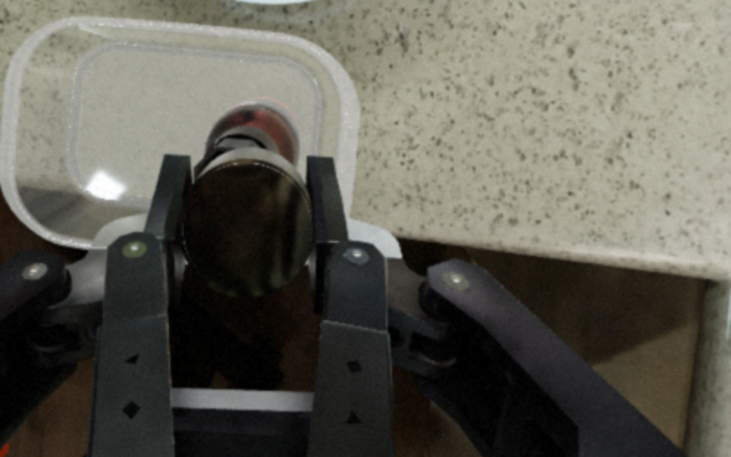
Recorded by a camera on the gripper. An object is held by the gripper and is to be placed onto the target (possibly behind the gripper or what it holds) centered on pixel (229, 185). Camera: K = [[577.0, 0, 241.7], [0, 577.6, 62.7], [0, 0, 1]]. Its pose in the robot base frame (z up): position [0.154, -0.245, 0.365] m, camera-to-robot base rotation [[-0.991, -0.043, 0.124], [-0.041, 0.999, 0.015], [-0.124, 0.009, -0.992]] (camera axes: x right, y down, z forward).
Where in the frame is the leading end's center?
(250, 207)
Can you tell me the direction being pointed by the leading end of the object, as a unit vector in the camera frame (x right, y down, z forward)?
[0.04, 0.03, 1.00]
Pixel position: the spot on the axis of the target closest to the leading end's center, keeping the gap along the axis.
(209, 216)
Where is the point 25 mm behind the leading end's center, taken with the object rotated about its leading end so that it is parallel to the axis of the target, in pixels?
(238, 233)
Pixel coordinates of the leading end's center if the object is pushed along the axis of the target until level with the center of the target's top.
(262, 177)
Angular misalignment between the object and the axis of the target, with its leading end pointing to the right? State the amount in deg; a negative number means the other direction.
-5
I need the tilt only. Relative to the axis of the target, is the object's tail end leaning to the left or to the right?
right
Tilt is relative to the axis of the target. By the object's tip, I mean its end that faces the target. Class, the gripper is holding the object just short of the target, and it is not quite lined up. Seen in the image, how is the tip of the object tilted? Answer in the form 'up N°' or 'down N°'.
down 2°
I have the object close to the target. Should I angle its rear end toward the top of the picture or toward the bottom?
Bottom
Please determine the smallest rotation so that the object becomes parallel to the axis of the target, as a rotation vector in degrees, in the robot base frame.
[-3, 5, 0]
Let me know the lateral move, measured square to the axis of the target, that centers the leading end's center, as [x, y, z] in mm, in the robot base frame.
[11.7, 3.4, 0.0]
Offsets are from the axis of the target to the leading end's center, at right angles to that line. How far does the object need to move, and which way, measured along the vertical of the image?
3 mm toward the bottom
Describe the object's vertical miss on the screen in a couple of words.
Too far up
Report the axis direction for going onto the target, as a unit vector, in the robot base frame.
[0.00, 0.00, -1.00]
